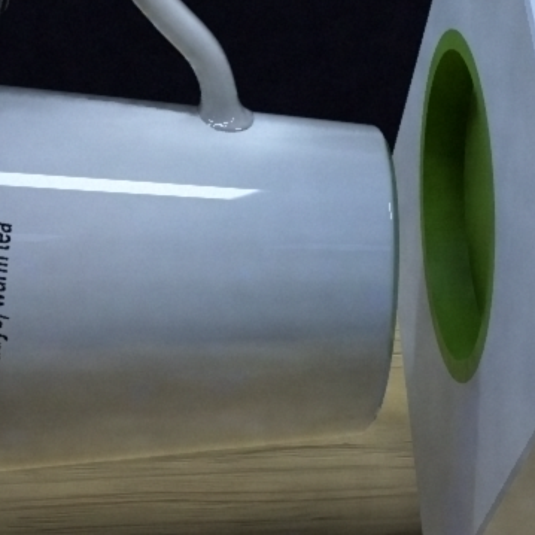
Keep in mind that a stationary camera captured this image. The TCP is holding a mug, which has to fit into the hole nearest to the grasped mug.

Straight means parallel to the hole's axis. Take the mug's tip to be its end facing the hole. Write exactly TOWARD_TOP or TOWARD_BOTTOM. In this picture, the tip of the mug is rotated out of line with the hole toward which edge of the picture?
TOWARD_BOTTOM

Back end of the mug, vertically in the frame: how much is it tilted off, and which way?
3.9°, up

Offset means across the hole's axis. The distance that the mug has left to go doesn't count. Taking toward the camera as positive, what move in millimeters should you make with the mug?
5.3 mm

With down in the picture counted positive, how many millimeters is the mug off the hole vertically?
15.6 mm
